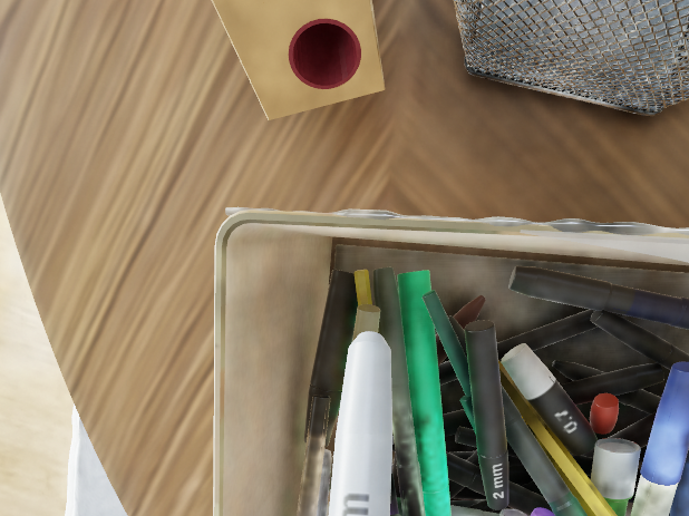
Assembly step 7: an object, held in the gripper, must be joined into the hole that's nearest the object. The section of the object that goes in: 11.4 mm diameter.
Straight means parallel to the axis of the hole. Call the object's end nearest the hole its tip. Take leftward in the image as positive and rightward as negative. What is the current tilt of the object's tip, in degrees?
-10°
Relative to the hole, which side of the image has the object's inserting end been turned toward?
Right
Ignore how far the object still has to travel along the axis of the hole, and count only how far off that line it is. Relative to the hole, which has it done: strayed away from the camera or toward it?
toward
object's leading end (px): (370, 336)
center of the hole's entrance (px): (325, 56)
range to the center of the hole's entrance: 15.6 cm
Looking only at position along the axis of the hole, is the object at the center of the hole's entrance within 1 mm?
no
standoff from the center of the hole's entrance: 80 mm
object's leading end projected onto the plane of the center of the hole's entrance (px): (333, 28)
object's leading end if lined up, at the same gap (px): (359, 349)
